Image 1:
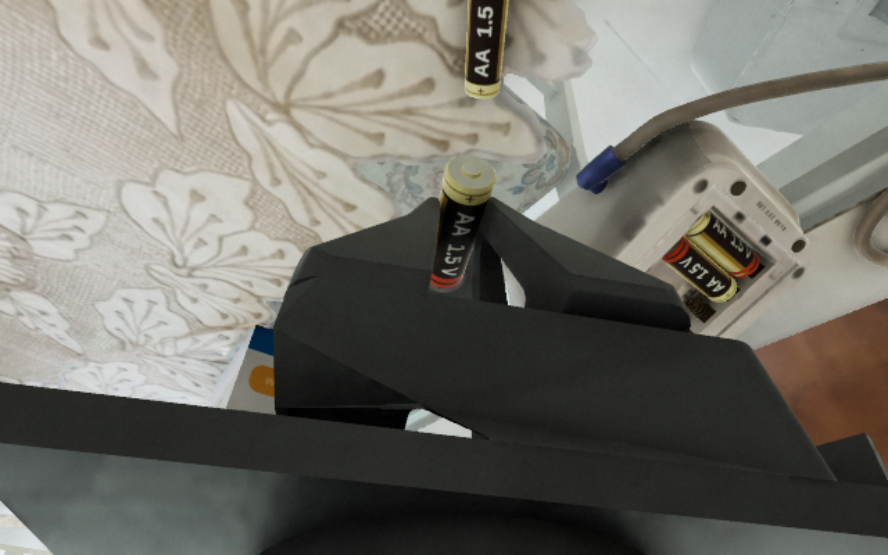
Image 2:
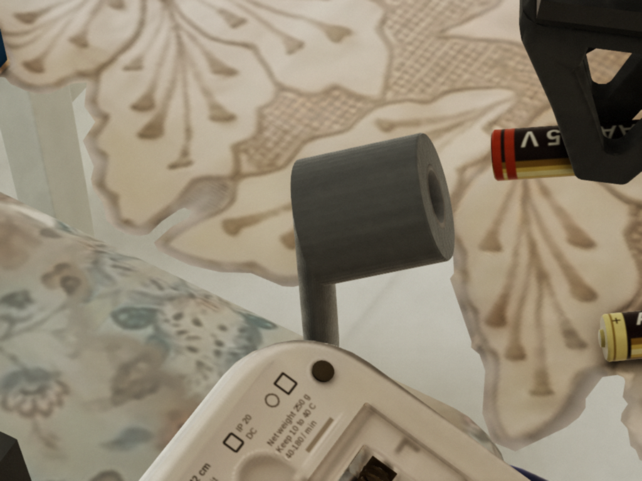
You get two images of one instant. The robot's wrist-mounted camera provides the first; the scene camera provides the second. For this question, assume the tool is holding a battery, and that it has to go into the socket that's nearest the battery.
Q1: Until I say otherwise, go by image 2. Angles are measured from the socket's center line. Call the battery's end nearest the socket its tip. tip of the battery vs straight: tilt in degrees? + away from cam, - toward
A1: -5°
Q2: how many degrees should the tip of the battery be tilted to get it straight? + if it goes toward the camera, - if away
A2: -5°
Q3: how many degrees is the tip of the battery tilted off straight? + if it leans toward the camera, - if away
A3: +5°
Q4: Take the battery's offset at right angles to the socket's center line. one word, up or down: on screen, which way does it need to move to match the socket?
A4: down
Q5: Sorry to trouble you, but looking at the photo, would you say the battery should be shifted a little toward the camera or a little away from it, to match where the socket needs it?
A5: away
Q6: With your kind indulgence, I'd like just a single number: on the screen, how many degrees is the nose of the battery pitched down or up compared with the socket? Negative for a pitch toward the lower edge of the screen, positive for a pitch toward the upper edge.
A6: +8°
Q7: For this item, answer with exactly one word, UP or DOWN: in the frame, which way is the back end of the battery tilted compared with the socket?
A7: DOWN
